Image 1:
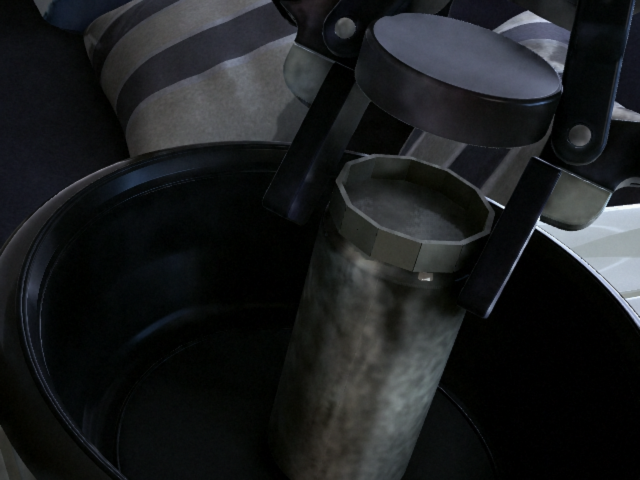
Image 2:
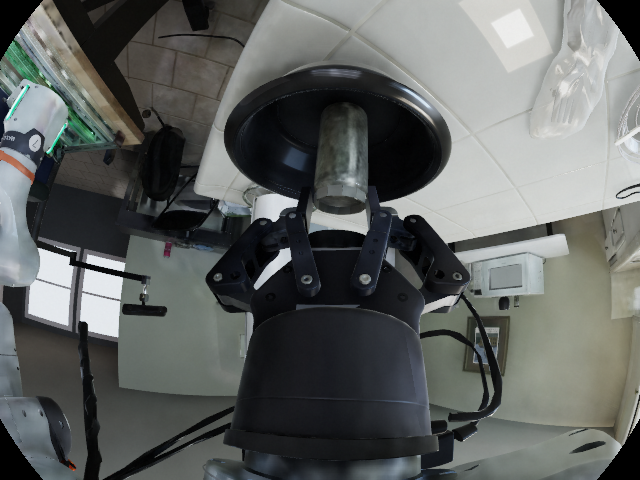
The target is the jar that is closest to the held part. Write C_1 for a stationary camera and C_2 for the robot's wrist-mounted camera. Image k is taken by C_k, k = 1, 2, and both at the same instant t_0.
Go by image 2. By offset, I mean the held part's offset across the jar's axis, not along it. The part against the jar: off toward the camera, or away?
toward the camera
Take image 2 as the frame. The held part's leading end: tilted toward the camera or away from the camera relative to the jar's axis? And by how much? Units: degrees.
away, 2°
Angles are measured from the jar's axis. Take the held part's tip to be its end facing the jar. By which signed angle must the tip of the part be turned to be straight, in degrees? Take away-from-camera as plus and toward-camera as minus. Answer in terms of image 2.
-2°
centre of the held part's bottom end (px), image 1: [450, 98]
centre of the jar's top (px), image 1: [416, 196]
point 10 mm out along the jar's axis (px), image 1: [427, 160]
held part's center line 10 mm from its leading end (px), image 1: [465, 57]
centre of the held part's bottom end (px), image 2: [338, 239]
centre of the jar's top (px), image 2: [339, 206]
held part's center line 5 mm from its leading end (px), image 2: [338, 246]
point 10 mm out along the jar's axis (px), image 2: [339, 219]
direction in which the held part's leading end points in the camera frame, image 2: [0.07, -0.96, 0.28]
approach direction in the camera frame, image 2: [0.08, -0.97, 0.24]
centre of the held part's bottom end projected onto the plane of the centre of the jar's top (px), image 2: [340, 205]
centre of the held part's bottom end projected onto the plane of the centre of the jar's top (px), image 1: [419, 194]
